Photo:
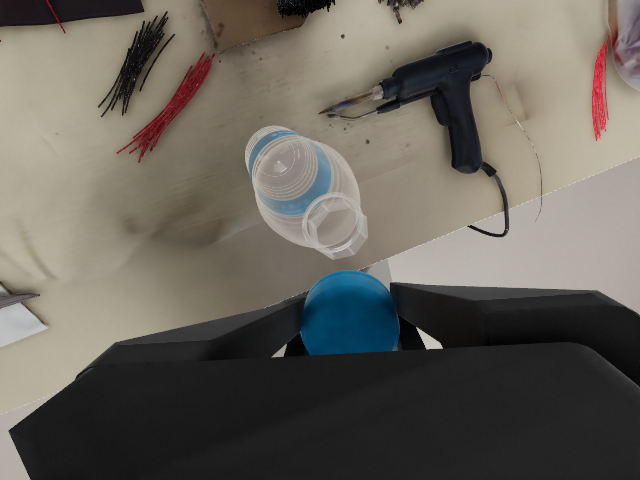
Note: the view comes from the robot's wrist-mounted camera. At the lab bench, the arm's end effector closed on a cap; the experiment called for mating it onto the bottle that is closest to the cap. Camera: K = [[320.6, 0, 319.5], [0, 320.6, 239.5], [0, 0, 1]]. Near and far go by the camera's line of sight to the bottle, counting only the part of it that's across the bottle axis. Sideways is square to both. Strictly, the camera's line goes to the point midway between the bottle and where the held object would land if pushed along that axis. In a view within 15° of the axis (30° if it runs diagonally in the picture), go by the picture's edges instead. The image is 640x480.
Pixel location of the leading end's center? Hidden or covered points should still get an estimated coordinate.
(349, 311)
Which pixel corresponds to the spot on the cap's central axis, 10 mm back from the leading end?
(349, 326)
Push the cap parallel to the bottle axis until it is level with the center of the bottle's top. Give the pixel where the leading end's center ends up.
(321, 264)
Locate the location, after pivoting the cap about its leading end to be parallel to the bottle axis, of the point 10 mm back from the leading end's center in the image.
(359, 329)
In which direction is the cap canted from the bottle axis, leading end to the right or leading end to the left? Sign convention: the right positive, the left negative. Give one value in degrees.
+12
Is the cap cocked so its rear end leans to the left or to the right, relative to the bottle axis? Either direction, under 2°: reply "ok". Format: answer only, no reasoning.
left
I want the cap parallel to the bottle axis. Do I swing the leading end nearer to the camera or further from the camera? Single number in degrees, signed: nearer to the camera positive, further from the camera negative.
+18
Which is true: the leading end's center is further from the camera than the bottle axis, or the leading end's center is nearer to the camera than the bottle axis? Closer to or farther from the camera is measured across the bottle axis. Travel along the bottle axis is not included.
further
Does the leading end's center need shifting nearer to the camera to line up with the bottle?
yes
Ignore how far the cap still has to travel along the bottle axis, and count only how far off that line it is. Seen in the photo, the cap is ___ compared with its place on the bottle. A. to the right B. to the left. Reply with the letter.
B
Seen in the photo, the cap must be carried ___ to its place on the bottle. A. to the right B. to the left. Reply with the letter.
A
